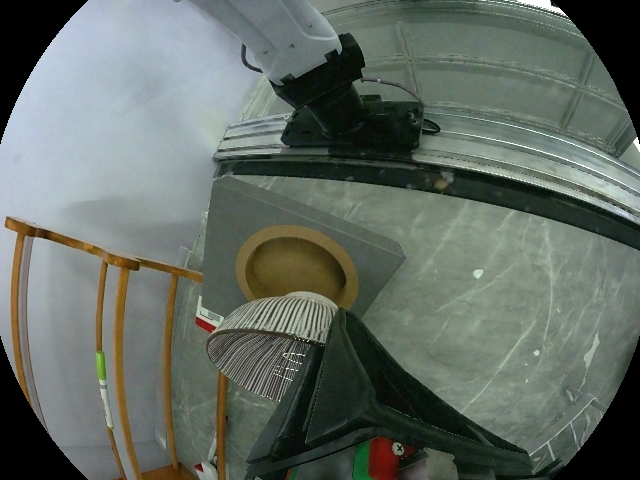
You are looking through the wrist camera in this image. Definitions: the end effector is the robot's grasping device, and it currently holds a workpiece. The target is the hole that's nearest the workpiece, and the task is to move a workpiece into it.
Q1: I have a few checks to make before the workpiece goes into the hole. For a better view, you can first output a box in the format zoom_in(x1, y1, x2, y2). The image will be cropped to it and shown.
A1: zoom_in(180, 150, 440, 410)
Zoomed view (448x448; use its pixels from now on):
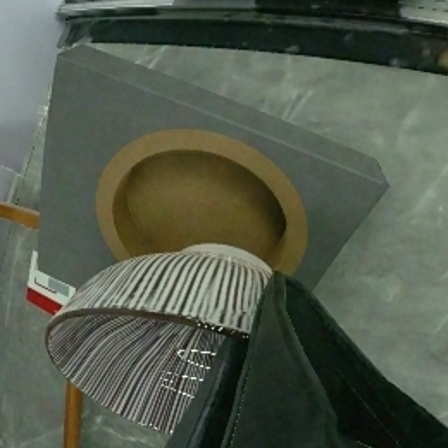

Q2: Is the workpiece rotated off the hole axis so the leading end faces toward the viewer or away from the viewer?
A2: toward

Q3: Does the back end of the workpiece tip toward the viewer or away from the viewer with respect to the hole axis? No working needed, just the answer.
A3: away

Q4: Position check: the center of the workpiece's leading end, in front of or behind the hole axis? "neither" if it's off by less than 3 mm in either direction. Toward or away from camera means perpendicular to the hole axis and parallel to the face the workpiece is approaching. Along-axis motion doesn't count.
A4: behind

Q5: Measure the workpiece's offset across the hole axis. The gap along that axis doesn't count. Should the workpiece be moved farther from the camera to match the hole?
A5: No

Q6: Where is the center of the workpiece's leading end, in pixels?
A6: (222, 281)

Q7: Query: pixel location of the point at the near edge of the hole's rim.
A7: (216, 153)

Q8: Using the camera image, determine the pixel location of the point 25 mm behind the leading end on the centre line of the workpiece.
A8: (210, 327)

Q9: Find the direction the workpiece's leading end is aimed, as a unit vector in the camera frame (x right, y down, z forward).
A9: [0.16, -0.53, 0.83]

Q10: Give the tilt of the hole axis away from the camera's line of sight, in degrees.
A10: 39.8

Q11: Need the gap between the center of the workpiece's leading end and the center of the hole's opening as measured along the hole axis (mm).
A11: 3

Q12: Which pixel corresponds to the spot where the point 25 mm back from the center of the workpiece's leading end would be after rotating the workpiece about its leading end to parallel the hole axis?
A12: (212, 323)

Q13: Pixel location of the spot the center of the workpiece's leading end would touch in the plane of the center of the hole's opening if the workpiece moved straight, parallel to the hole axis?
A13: (223, 276)
